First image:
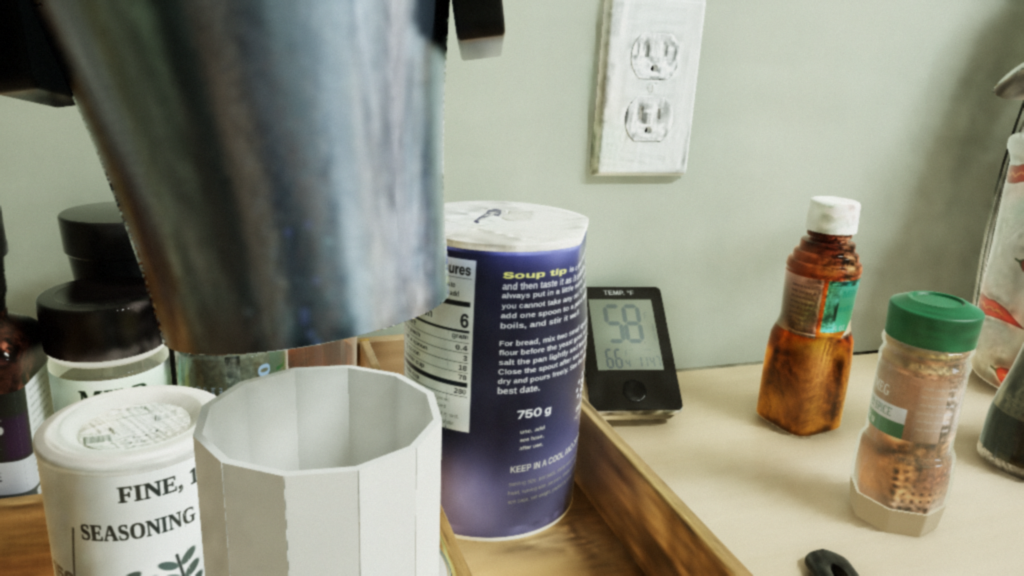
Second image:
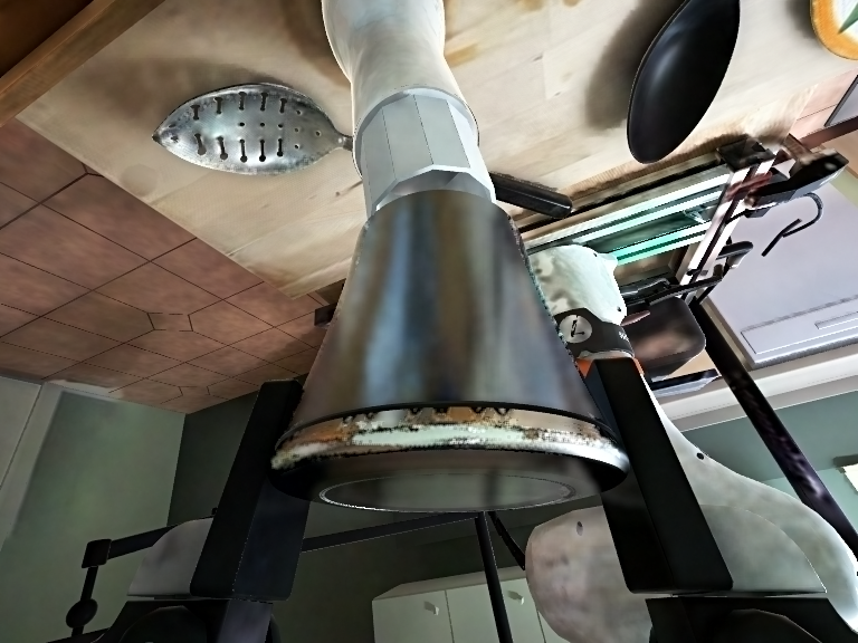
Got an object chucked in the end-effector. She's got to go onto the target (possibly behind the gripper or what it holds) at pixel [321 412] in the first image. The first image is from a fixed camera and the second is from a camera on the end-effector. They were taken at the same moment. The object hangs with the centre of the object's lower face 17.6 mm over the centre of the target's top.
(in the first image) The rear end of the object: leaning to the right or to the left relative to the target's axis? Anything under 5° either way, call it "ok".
left
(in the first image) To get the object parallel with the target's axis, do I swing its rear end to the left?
no
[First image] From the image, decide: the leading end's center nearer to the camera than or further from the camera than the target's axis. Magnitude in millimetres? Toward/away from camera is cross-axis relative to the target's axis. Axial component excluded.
3.0 mm further
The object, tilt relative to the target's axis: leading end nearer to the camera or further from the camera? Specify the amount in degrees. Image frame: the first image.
7° nearer
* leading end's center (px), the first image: (311, 311)
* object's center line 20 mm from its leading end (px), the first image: (290, 195)
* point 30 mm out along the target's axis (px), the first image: (316, 245)
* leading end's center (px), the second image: (438, 260)
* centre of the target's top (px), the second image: (434, 222)
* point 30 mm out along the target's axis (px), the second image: (453, 299)
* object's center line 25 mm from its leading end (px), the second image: (441, 333)
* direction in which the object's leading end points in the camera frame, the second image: [-0.01, -0.83, 0.56]
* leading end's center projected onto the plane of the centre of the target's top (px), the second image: (428, 217)
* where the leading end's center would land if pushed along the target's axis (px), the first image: (314, 405)
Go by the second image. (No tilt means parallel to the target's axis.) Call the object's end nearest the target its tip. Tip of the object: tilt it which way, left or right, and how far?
9° to the left
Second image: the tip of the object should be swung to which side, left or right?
left
